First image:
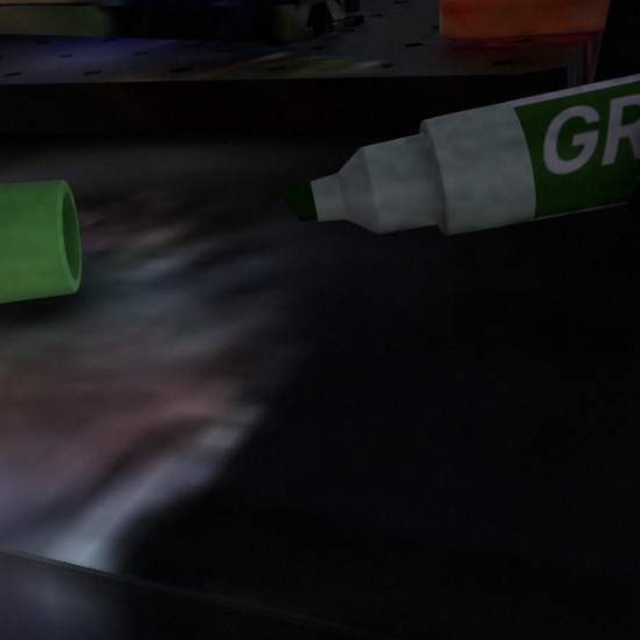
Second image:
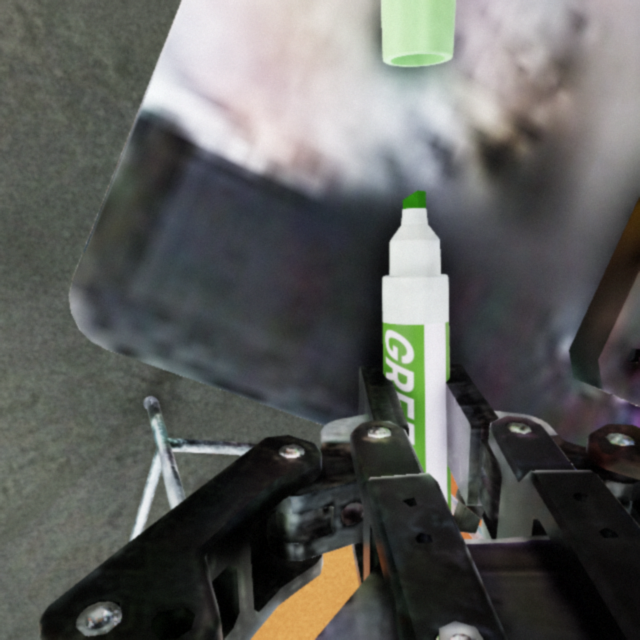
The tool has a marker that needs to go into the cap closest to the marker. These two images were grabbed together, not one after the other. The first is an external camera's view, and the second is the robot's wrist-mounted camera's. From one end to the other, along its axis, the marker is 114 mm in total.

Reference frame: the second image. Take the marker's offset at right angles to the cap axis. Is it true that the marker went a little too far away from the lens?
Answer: No
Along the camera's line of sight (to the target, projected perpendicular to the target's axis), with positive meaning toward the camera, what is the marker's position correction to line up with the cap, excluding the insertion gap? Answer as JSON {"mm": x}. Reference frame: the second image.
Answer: {"mm": -2.2}
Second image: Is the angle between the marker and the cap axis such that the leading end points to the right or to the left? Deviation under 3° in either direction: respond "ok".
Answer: ok
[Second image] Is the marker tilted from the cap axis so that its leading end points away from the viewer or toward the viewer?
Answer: away
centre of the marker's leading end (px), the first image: [283, 203]
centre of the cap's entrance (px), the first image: [71, 236]
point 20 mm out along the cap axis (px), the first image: [203, 222]
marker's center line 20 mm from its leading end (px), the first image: [421, 176]
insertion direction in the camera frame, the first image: [-0.99, 0.11, 0.09]
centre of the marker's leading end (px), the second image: [416, 191]
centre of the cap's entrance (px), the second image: [417, 59]
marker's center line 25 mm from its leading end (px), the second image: [417, 288]
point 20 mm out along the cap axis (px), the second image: [416, 143]
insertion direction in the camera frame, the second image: [-0.02, -0.98, -0.21]
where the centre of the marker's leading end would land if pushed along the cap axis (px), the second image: [417, 58]
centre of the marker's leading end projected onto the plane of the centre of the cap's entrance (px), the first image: [68, 226]
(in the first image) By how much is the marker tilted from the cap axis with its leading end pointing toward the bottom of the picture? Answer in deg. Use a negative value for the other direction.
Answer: 5
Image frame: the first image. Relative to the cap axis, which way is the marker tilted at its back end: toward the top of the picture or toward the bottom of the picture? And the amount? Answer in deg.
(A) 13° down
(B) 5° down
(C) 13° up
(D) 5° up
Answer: D
